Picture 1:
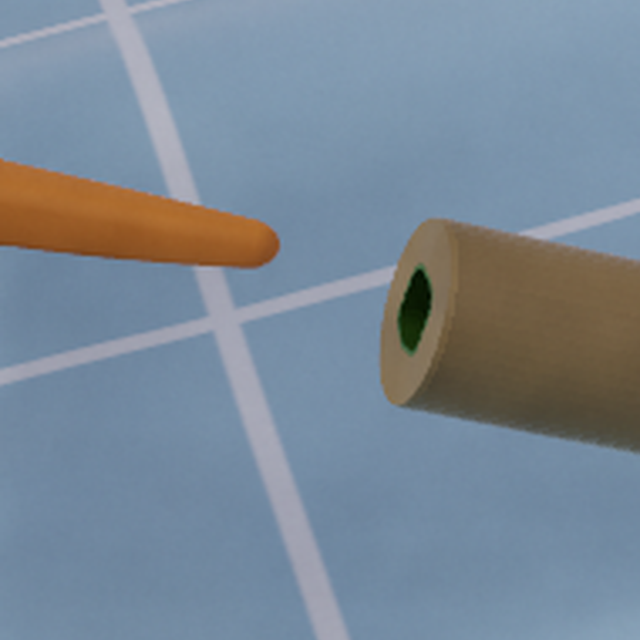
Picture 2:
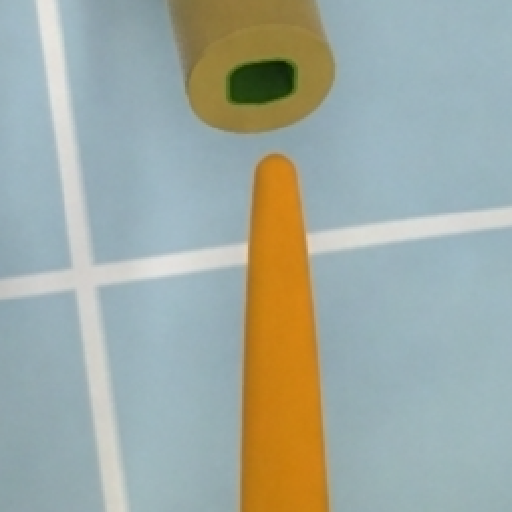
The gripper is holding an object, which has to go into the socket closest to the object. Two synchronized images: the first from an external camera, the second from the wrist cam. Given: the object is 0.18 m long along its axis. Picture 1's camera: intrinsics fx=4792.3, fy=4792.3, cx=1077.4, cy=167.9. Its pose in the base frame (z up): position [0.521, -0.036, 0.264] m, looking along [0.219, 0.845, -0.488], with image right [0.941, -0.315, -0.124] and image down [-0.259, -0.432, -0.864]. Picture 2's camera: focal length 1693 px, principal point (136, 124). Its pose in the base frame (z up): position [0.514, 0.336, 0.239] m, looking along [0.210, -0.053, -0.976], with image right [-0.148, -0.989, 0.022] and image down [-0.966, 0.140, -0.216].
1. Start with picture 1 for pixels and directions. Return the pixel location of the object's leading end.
(279, 249)

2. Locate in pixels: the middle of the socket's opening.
(414, 311)

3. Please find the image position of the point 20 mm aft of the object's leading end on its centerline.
(34, 205)

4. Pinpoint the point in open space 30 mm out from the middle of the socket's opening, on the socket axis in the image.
(64, 238)

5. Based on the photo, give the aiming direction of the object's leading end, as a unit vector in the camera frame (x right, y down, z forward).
[0.95, 0.18, 0.25]

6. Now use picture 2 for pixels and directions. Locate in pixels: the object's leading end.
(274, 156)

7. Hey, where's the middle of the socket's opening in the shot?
(261, 83)

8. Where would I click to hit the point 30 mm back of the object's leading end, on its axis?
(281, 433)

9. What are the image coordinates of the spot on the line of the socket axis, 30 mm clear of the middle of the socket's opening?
(322, 312)

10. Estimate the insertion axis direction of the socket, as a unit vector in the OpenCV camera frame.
[-0.14, -0.73, 0.67]

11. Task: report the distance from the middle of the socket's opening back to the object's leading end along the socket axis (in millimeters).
12.4 mm

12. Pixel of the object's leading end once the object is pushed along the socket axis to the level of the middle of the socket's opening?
(251, 68)

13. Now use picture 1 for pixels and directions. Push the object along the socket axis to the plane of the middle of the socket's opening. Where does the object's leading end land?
(421, 279)

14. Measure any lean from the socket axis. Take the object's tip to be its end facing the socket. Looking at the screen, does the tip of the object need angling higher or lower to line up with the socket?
Lower

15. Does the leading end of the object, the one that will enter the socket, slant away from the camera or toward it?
toward

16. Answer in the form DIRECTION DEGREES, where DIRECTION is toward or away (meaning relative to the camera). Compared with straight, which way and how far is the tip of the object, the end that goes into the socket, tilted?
toward 12
